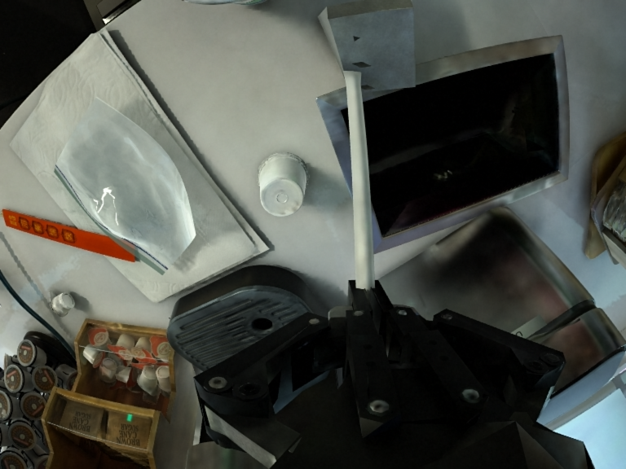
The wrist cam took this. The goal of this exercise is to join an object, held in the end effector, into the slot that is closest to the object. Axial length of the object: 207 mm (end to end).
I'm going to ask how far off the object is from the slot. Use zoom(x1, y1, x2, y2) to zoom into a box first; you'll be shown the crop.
zoom(290, 40, 390, 140)
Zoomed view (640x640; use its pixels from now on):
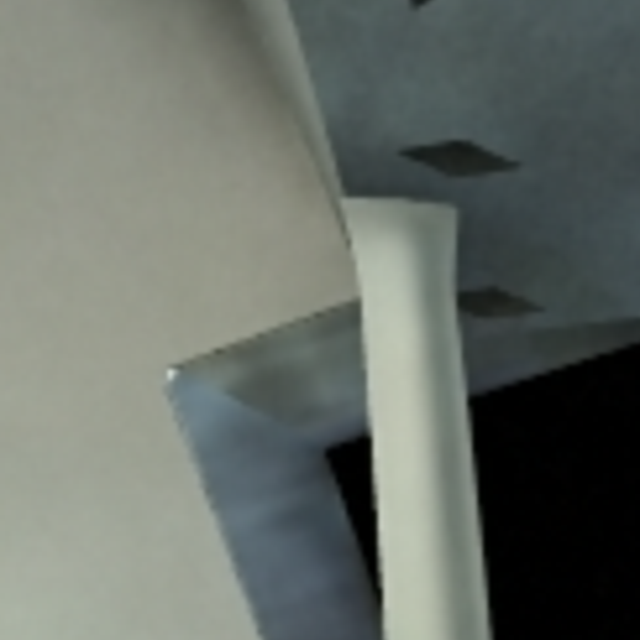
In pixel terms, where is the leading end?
(399, 200)
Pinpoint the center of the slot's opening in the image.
(460, 158)
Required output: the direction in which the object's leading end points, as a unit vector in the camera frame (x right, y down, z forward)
[0.00, -0.96, 0.27]
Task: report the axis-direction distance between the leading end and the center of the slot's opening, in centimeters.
0.58
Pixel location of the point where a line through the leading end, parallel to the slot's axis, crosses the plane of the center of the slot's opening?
(394, 164)
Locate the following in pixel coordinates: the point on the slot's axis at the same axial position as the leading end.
(465, 194)
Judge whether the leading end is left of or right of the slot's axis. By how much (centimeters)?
0.72 cm left
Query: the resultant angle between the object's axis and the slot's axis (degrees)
0.7
